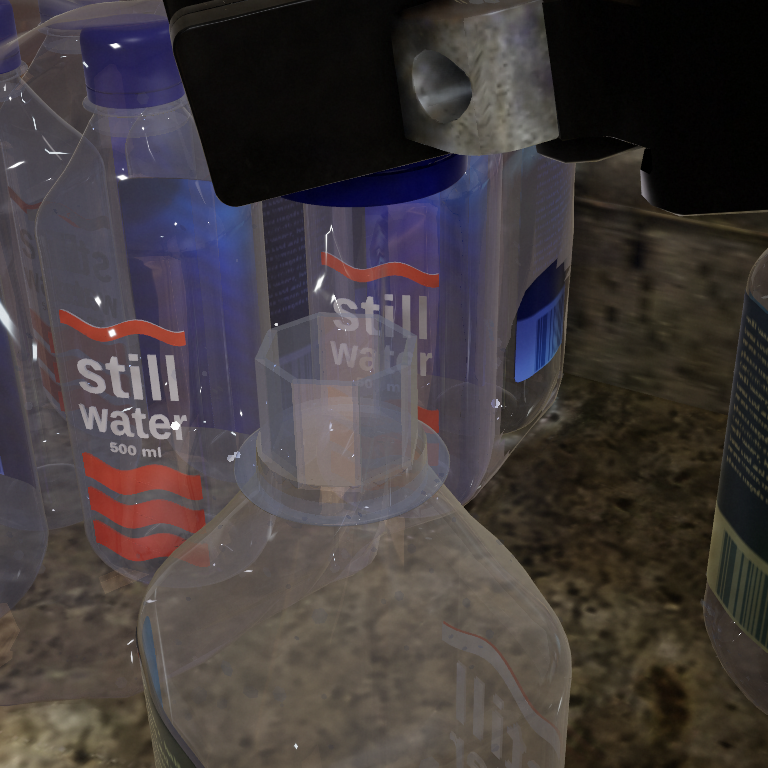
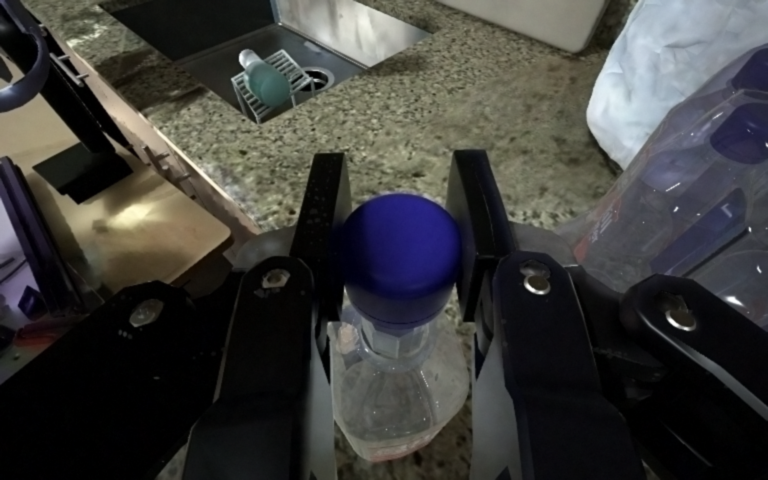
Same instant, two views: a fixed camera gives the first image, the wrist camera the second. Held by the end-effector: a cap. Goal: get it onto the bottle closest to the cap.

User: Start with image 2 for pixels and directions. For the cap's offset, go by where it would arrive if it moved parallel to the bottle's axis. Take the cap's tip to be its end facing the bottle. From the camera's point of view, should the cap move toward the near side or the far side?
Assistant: Toward the far side.

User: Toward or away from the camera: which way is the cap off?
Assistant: Toward the camera
